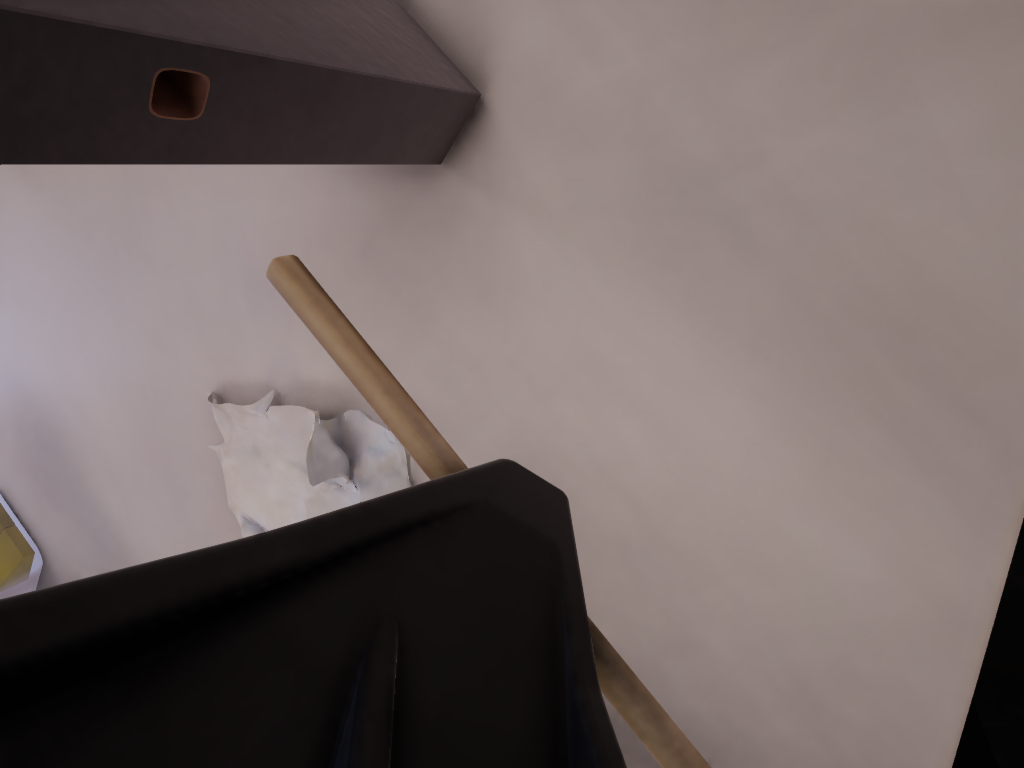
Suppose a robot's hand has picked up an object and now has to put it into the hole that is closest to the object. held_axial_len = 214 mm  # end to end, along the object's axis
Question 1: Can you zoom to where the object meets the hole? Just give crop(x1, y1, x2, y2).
crop(0, 0, 420, 420)
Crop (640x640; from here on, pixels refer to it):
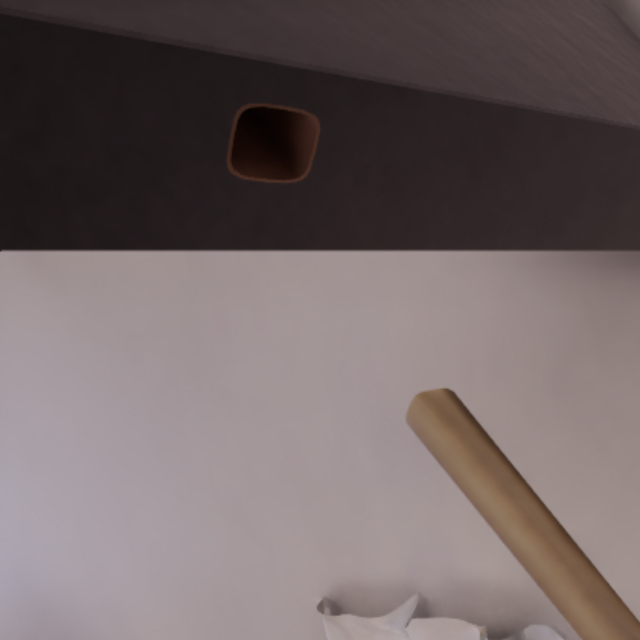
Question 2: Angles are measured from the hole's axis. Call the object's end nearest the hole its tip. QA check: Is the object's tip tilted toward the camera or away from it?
The tip is tilted 2° toward the camera.
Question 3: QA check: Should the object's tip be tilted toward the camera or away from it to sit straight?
The tip should be tilted 2° away from the camera.
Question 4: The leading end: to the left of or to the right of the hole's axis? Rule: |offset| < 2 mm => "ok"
left
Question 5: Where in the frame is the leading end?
(427, 404)
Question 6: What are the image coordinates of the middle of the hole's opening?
(274, 145)
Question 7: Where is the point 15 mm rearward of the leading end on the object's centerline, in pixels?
(528, 528)
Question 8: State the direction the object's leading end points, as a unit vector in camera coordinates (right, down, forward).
[-0.64, -0.77, 0.07]
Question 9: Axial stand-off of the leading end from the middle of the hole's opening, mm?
30.9 mm
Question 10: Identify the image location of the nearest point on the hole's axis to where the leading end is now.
(465, 379)
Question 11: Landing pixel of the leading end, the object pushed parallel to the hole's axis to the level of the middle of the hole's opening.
(236, 165)
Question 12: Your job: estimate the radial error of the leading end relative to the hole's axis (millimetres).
4.1 mm
